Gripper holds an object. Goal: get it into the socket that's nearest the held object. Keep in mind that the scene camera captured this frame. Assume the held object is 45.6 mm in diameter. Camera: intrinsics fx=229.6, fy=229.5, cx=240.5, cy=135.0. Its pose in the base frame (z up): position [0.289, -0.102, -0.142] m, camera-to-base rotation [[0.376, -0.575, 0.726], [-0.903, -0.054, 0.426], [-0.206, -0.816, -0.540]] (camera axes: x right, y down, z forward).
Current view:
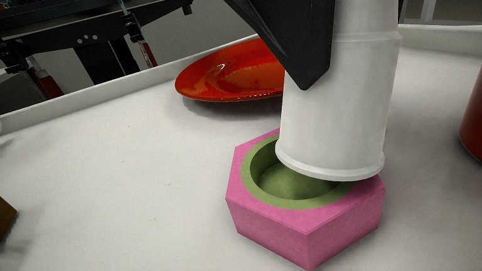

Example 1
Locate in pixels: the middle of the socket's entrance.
(295, 162)

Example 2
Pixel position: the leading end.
(325, 152)

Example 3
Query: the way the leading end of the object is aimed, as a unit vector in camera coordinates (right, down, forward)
[0.04, 0.91, 0.40]

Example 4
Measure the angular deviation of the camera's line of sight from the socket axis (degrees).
48

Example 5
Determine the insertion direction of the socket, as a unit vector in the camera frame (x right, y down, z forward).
[0.21, 0.82, 0.54]

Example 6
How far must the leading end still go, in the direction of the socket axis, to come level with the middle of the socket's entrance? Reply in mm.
9 mm

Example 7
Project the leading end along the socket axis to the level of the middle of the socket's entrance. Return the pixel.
(325, 166)

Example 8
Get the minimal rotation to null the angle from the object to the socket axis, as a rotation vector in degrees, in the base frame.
[-5, -13, 0]

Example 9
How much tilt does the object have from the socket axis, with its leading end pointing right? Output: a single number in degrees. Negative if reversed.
-7

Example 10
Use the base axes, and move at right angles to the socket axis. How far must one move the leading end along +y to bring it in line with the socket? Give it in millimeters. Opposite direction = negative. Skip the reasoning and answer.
+14

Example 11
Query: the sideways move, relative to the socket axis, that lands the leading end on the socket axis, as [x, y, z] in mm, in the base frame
[0.5, 14.4, 0.0]

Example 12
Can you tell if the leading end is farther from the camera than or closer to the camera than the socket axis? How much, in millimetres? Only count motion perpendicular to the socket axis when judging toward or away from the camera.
3 mm closer

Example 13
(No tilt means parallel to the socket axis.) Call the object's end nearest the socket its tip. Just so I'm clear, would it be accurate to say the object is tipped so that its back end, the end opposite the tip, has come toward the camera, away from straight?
No

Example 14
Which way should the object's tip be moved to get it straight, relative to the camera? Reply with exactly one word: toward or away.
away

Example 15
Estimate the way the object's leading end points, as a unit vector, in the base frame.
[-0.22, 0.09, -0.97]
